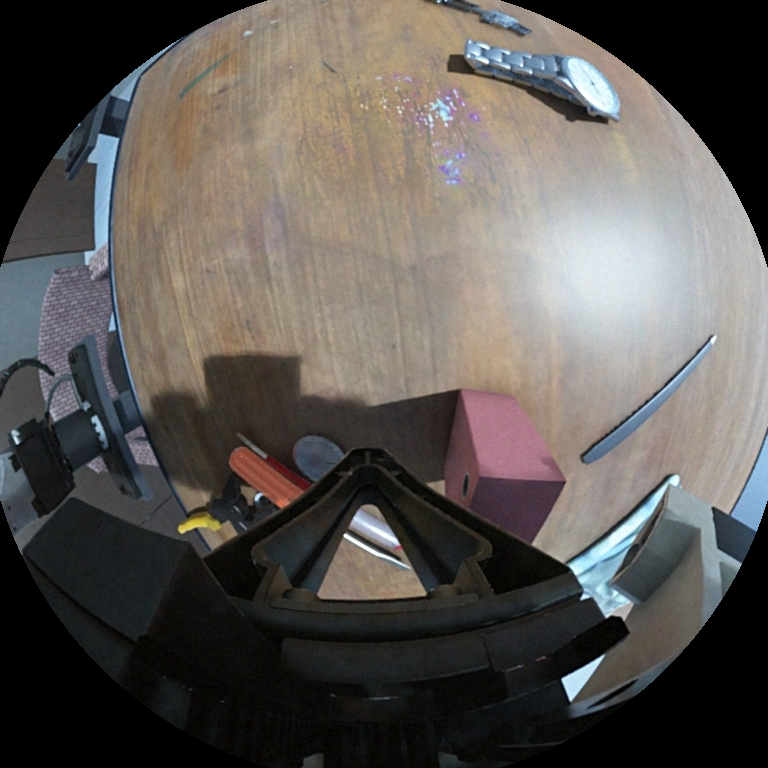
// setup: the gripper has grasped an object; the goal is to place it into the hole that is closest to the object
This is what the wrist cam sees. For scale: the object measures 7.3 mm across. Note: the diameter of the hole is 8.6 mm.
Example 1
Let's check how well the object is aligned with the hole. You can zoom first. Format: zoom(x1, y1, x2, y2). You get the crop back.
zoom(280, 410, 490, 620)
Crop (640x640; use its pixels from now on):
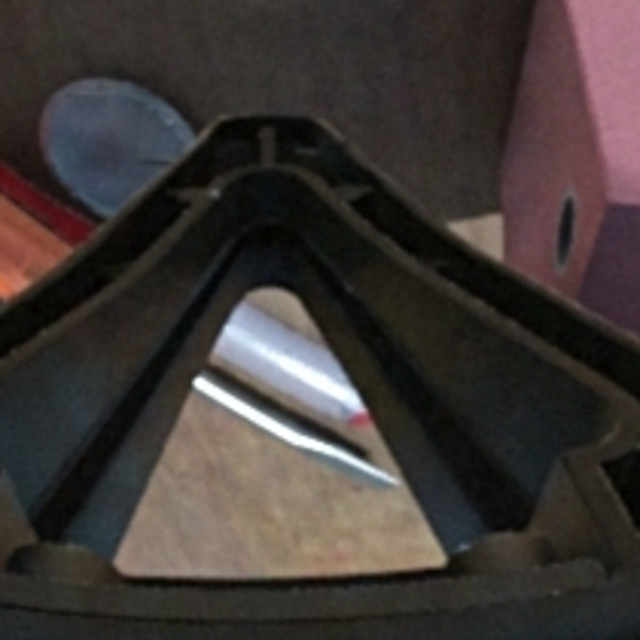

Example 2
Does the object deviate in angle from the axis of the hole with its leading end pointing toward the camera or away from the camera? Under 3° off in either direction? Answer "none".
none

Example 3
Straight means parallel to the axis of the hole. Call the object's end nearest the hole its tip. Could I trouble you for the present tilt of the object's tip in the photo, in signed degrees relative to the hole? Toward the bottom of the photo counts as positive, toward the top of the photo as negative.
-5°

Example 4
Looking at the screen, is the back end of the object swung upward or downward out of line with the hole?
downward

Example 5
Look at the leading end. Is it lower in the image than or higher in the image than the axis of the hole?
Higher

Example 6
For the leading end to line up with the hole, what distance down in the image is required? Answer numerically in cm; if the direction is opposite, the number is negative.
0.28
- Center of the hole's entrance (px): (565, 231)
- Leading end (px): (329, 177)
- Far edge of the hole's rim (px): (558, 230)
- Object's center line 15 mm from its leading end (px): (203, 166)
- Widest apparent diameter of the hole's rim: 73 px
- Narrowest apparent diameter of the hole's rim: 15 px
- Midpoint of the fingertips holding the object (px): (268, 160)
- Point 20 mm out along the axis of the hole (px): (395, 211)
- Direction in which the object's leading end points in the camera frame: [0.99, 0.05, -0.10]
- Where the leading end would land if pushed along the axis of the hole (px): (567, 207)
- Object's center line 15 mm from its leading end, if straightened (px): (204, 156)
